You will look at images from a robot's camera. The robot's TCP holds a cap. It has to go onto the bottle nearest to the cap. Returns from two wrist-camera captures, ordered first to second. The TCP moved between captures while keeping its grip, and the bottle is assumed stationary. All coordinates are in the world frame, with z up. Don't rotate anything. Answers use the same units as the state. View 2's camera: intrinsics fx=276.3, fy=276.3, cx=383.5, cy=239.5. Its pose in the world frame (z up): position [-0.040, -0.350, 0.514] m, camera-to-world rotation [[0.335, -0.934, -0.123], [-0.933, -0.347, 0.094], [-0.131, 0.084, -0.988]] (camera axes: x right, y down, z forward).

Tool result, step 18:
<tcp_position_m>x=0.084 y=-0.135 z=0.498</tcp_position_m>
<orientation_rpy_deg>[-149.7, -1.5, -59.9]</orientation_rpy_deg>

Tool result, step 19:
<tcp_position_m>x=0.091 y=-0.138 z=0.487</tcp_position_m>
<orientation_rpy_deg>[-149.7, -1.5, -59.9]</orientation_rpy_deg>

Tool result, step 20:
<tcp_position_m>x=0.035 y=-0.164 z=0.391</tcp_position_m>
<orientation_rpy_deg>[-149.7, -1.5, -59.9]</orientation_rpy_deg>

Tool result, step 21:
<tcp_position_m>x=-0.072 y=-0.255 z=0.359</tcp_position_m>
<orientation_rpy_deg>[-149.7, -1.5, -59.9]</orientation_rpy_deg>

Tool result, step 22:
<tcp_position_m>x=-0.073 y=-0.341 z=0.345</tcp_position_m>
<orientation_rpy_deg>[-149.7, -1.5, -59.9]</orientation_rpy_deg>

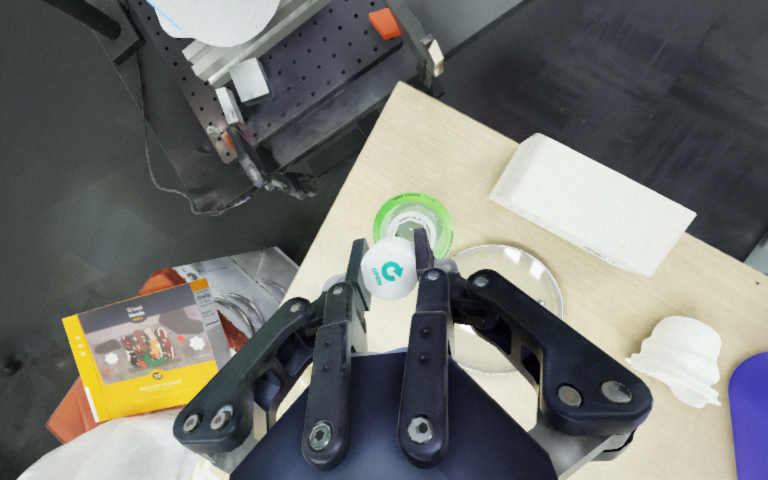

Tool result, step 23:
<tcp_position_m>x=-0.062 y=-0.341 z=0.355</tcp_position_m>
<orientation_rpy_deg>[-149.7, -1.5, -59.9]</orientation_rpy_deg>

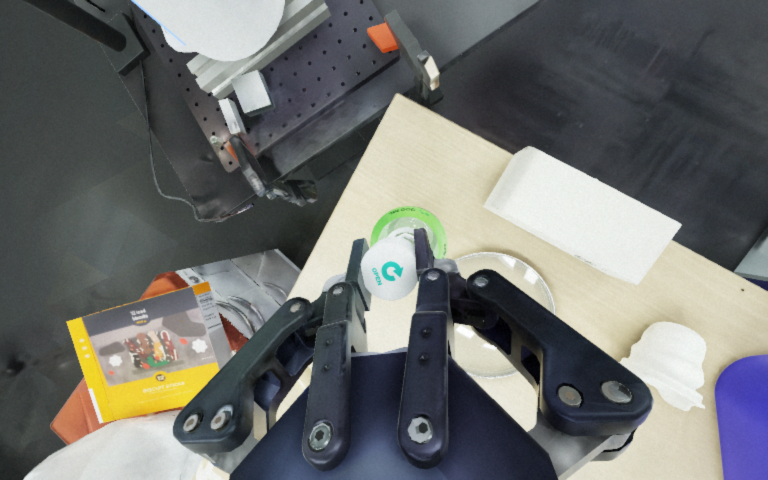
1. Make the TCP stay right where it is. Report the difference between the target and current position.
x=0.000 y=0.000 z=0.000

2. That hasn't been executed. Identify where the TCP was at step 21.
x=-0.072 y=-0.255 z=0.359

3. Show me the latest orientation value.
[-149.7, -1.5, -59.9]
